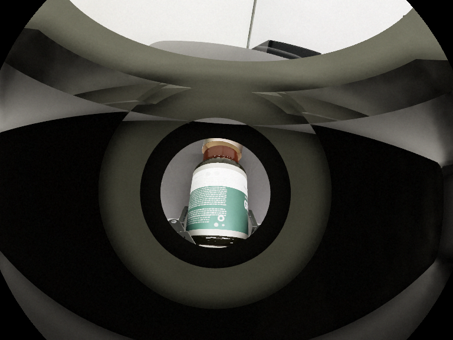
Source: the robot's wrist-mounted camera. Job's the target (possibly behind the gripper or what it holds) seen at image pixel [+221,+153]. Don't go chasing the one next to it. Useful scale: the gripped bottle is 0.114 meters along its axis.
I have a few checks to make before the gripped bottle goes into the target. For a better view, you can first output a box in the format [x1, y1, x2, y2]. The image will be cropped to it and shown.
[130, 110, 320, 300]
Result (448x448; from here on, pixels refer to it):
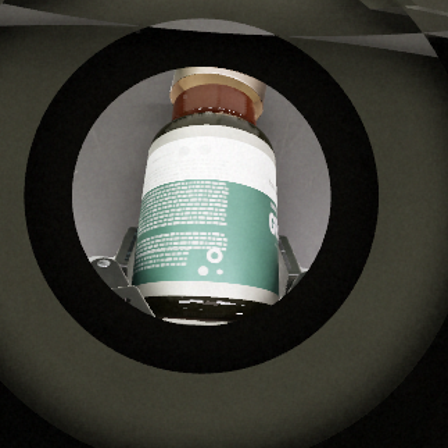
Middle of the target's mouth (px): (216, 103)
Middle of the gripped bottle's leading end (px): (214, 111)
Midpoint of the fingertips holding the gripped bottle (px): (206, 244)
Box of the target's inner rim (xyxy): [171, 72, 262, 128]
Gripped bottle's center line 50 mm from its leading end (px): (209, 194)
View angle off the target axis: 55°
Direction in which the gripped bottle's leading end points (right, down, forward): [0.03, -0.83, 0.56]
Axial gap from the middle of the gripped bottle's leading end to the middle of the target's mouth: 6 mm
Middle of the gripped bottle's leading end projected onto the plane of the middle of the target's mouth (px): (216, 103)
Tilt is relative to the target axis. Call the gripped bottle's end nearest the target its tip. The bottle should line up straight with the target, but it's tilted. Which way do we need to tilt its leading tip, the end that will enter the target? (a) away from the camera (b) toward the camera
b
